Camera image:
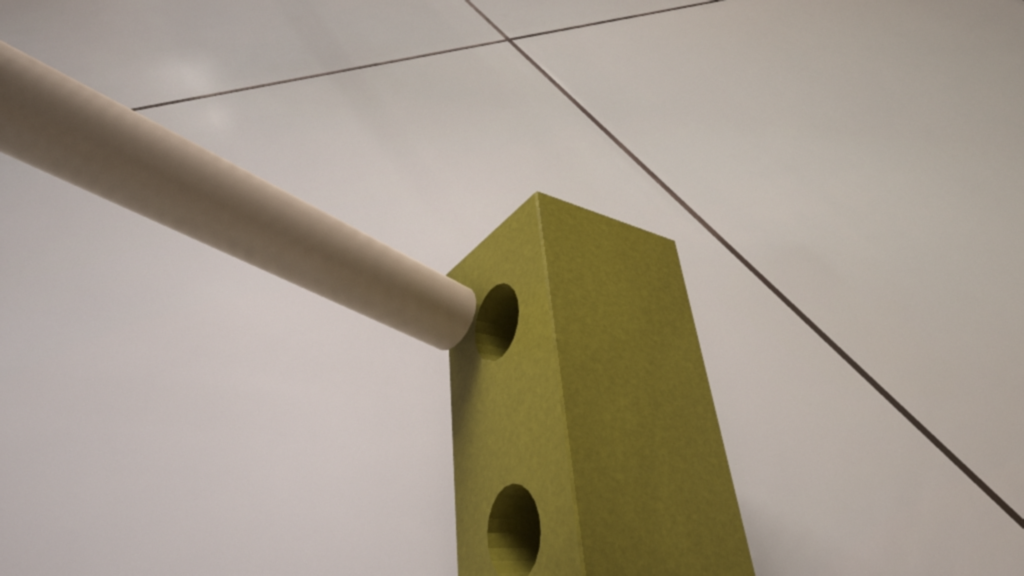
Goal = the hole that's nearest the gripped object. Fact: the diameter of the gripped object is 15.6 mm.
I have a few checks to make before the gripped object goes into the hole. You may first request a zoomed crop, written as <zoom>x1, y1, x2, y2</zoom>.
<zoom>80, 50, 530, 500</zoom>
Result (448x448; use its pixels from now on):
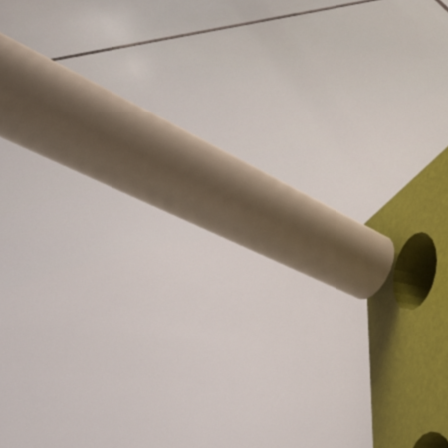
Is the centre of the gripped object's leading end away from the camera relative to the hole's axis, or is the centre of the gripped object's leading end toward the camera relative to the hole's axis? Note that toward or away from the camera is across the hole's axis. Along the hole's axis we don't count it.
Away
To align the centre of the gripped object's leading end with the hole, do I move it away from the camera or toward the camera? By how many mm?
Toward, 11.2 mm
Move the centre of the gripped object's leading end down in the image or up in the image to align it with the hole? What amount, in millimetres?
Up, 1.2 mm
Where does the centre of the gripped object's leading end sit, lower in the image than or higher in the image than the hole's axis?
Lower
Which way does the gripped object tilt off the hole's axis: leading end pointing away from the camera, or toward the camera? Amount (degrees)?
Away, 3 degrees
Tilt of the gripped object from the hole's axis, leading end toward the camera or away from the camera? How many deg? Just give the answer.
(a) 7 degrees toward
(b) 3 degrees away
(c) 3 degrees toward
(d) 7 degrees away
b
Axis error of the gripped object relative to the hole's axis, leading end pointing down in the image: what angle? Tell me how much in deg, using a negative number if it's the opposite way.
12
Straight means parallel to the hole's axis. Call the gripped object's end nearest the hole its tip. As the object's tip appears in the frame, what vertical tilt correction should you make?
Tip tilted up
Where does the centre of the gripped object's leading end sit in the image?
[372, 267]
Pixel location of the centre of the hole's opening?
[414, 271]
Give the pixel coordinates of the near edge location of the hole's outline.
[435, 275]
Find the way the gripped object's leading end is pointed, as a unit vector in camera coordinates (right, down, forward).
[0.73, 0.41, 0.54]
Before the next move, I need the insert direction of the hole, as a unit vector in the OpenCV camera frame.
[0.82, 0.21, 0.53]
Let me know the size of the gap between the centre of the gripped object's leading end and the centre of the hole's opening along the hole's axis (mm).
4.5 mm
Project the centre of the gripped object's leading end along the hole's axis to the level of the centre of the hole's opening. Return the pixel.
[388, 271]
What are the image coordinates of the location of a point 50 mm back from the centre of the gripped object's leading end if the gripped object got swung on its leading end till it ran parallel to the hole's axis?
[147, 218]
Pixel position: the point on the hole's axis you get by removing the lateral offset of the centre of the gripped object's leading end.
[396, 267]
